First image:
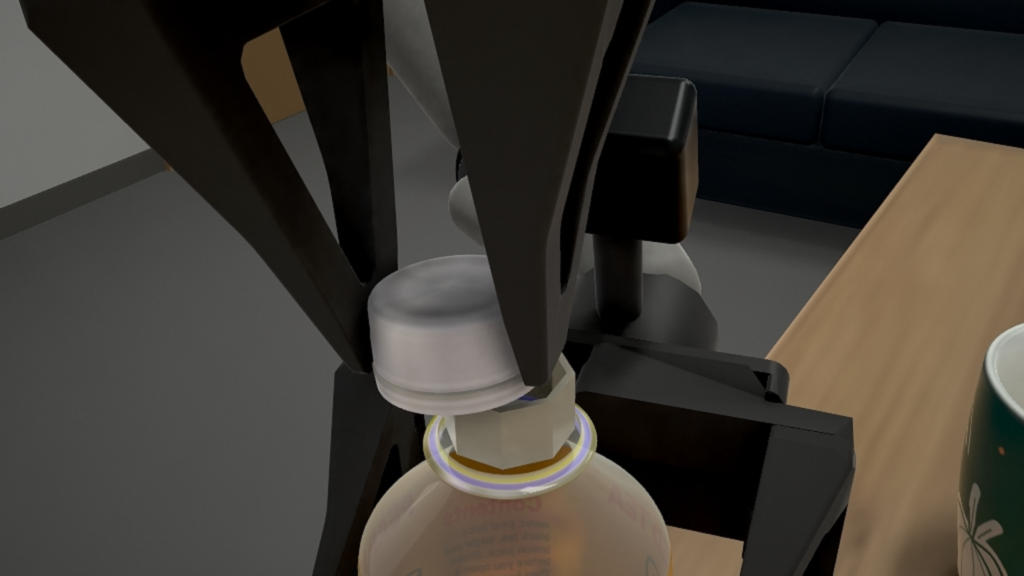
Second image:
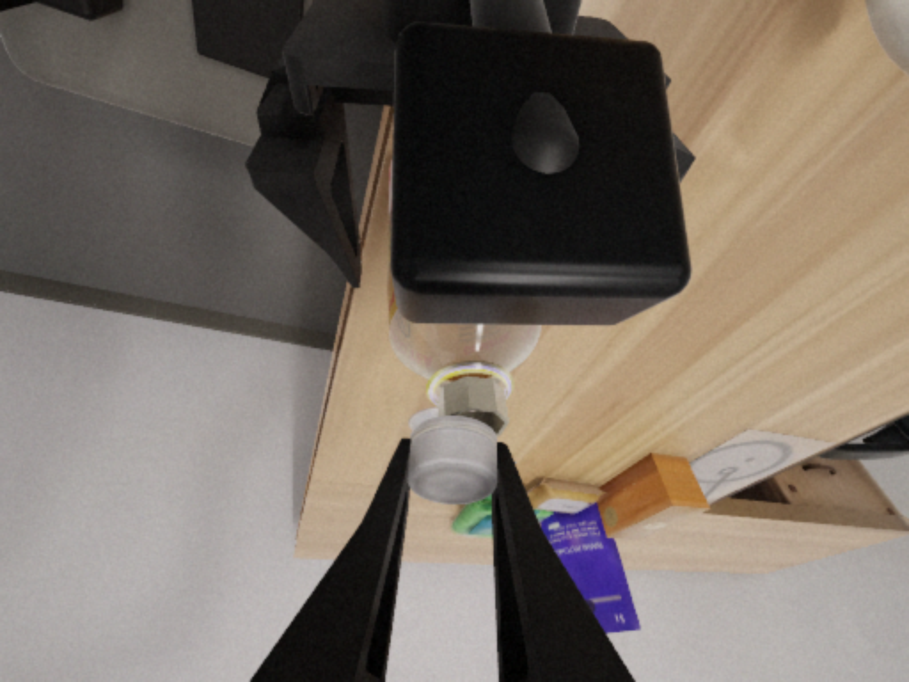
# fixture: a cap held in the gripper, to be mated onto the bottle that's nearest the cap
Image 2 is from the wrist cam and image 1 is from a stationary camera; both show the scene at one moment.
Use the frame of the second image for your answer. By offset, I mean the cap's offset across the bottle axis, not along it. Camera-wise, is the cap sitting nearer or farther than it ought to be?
farther
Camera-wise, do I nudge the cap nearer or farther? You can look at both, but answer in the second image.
nearer
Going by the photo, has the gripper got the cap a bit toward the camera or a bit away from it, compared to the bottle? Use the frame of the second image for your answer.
A bit away from the camera, 4.3 mm.
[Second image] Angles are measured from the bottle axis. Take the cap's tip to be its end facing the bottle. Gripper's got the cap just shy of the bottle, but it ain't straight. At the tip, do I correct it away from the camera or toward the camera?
Toward
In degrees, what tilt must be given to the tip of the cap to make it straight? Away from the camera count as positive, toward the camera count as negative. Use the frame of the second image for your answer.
-5°
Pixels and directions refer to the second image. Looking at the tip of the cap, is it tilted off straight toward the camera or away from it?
Away
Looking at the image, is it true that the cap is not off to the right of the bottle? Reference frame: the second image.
Yes
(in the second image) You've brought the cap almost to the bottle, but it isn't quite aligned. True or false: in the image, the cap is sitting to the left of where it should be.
True
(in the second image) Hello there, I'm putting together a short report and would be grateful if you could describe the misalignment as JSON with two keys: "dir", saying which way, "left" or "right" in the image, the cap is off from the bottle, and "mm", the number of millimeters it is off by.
{"dir": "left", "mm": 7.2}
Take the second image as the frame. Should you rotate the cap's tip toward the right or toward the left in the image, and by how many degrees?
Toward the left, 4°
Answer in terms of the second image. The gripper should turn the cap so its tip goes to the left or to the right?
So the tip goes to the left.
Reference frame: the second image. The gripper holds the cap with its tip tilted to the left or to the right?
The tip is tilted to the right.
